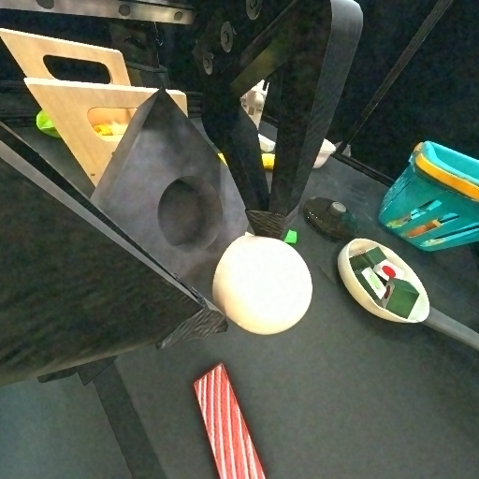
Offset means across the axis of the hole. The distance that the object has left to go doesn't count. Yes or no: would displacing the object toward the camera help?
Yes

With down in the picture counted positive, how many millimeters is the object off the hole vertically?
21.7 mm
